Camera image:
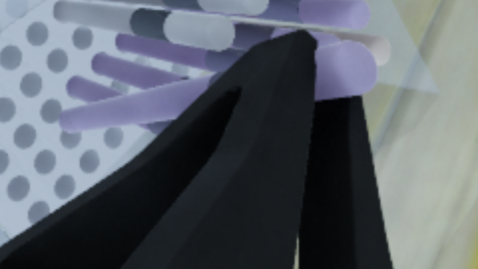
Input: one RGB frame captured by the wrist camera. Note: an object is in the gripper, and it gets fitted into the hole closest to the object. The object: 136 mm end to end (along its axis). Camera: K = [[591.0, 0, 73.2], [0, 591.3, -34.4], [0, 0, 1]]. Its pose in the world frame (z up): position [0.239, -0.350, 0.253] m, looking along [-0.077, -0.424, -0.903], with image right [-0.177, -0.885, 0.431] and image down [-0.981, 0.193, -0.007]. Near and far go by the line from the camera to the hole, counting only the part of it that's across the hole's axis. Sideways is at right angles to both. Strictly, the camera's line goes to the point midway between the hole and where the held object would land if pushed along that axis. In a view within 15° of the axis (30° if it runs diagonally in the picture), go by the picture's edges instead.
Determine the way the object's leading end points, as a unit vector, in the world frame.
[-0.30, -0.01, -0.95]
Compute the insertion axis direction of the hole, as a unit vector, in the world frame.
[0.00, 0.00, -1.00]
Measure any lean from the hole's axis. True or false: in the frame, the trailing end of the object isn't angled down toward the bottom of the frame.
True
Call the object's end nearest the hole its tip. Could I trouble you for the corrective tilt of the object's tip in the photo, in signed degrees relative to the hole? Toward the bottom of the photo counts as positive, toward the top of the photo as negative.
-12.4°
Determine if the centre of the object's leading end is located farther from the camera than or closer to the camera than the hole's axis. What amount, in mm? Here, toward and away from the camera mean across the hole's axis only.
farther, 0.2 mm
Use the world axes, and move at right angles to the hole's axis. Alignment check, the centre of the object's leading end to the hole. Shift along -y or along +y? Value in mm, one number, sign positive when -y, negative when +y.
0.0
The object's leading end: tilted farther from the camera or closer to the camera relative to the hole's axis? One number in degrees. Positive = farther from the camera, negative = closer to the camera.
12.2
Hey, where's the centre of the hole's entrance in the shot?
(51, 111)
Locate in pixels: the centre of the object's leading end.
(68, 120)
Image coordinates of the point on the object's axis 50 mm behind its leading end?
(128, 109)
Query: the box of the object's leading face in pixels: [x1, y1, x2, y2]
[57, 108, 79, 133]
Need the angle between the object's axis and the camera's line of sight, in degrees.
20.4 deg
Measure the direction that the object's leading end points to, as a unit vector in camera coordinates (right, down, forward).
[-0.35, 0.30, 0.89]
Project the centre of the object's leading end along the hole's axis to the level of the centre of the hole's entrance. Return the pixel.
(52, 112)
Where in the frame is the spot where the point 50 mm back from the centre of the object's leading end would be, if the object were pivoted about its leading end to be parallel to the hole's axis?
(142, 161)
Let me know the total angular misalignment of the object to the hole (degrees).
17.3 deg
